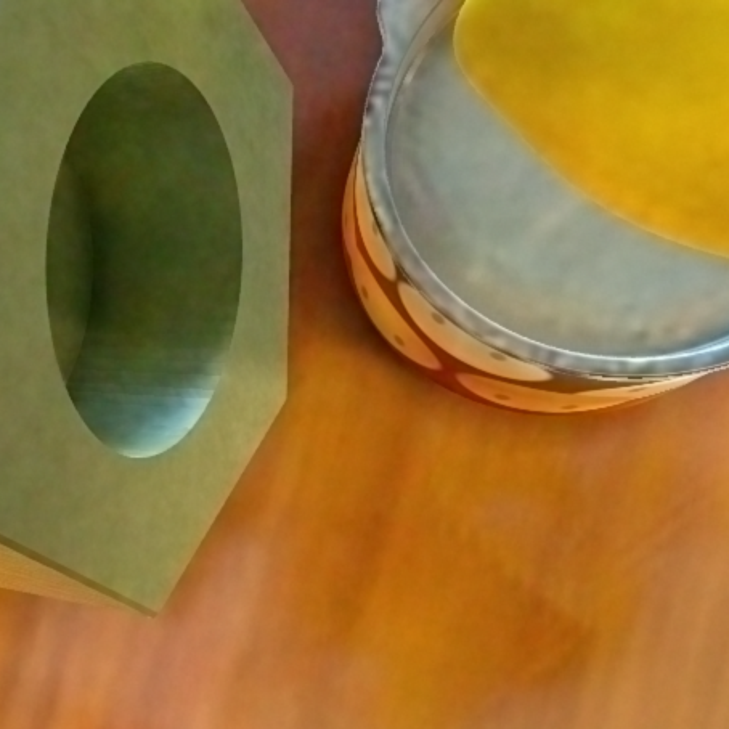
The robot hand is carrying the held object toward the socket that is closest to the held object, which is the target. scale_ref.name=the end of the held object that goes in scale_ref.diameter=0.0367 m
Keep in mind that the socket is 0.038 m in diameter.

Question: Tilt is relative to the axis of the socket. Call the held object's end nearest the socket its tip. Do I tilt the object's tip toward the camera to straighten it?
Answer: No.
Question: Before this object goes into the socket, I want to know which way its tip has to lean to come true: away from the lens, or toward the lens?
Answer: Away from the lens
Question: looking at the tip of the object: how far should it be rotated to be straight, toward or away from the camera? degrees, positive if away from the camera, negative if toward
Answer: +2°
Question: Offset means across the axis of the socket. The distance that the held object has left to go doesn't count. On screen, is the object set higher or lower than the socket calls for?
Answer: higher
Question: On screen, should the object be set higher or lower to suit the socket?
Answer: lower
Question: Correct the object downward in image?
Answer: Yes
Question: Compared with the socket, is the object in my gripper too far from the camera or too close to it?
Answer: It's too far from the camera.
